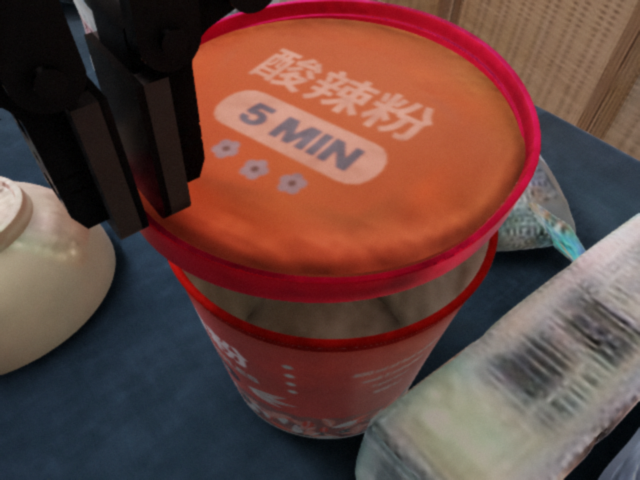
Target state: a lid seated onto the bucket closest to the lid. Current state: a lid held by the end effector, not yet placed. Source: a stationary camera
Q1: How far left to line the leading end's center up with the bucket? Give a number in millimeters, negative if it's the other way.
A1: -3.0

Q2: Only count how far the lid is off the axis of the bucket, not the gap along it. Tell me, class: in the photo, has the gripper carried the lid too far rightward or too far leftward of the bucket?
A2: It has carried it too far leftward.

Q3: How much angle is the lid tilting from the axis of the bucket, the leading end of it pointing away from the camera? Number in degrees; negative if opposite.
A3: 1

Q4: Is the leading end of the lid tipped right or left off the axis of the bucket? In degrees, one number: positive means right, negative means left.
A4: -1

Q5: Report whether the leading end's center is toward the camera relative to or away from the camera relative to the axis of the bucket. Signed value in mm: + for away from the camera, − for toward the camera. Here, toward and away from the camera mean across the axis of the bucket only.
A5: 3.9

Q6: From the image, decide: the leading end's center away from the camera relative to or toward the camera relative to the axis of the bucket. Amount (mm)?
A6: Away, 3.9 mm

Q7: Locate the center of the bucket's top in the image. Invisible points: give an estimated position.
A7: (329, 200)

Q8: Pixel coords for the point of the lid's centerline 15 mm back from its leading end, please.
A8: (324, 99)

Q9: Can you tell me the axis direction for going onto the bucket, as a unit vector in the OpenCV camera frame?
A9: [-0.01, 0.65, 0.76]

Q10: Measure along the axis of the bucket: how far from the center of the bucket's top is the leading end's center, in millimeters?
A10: 22.2 mm

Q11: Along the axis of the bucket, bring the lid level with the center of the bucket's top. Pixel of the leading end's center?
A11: (321, 192)
